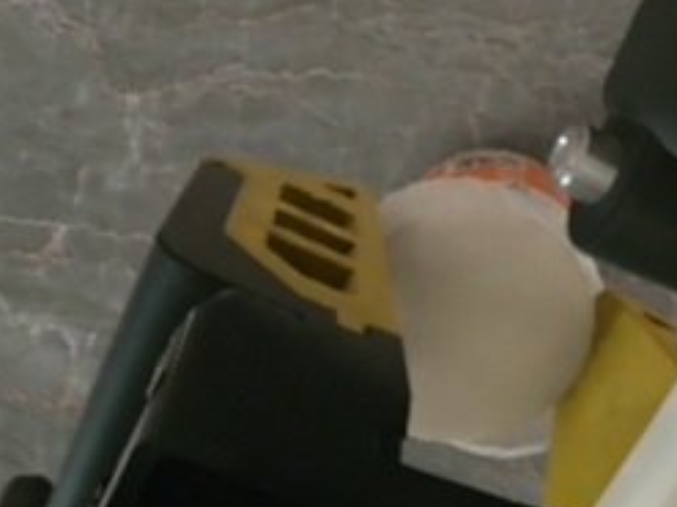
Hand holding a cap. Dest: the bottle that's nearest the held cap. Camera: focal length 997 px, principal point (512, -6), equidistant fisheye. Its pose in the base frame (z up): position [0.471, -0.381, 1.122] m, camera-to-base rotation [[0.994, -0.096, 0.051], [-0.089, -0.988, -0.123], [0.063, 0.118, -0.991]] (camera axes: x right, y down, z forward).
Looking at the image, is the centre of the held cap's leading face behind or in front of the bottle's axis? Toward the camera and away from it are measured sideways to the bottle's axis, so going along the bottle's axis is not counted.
In front
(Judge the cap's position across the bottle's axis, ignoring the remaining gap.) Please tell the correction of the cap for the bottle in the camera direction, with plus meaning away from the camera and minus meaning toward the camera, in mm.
+22 mm
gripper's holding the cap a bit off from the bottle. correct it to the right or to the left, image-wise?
to the right
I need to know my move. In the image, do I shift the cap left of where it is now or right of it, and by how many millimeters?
Right of it, 9 mm
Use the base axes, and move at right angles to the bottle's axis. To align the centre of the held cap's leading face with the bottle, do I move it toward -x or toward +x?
+x
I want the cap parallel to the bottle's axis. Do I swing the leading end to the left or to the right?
Right
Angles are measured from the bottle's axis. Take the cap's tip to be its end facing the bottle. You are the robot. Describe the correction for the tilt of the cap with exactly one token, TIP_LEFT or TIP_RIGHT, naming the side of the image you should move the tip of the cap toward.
TIP_RIGHT
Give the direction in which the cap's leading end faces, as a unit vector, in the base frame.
[-0.14, 0.02, -0.99]
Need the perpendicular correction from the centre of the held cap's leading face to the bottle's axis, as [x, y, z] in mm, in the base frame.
[8.2, -22.0, 0.0]
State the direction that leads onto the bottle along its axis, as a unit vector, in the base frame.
[0.00, 0.00, -1.00]
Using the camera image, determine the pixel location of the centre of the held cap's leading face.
(451, 294)
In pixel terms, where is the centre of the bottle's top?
(509, 378)
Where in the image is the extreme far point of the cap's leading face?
(461, 401)
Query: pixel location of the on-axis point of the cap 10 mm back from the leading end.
(461, 320)
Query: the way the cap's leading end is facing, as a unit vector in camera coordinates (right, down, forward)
[-0.21, -0.12, 0.97]
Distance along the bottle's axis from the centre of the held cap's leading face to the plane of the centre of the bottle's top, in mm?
9 mm
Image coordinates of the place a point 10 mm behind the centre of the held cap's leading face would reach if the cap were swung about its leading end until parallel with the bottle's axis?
(452, 320)
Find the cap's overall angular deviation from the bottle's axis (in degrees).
8
